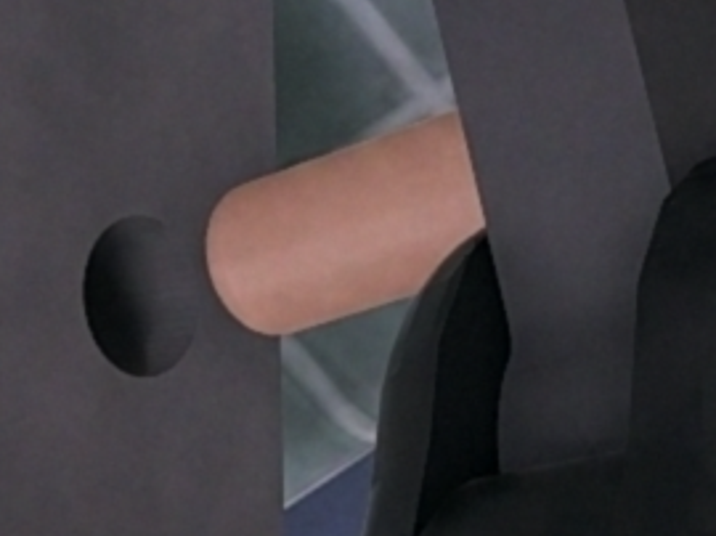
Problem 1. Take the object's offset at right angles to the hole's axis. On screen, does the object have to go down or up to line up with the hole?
Down

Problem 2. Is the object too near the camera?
No

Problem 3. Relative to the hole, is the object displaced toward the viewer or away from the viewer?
Away from the viewer

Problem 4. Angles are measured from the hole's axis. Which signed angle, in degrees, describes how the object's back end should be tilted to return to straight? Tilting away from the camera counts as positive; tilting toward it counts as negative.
-7°

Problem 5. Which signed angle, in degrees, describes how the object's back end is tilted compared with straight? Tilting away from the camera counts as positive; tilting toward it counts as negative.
+7°

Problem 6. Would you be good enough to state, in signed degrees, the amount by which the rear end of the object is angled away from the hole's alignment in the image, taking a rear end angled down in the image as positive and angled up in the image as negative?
-9°

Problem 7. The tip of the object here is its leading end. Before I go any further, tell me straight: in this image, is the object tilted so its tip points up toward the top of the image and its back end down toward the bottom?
No
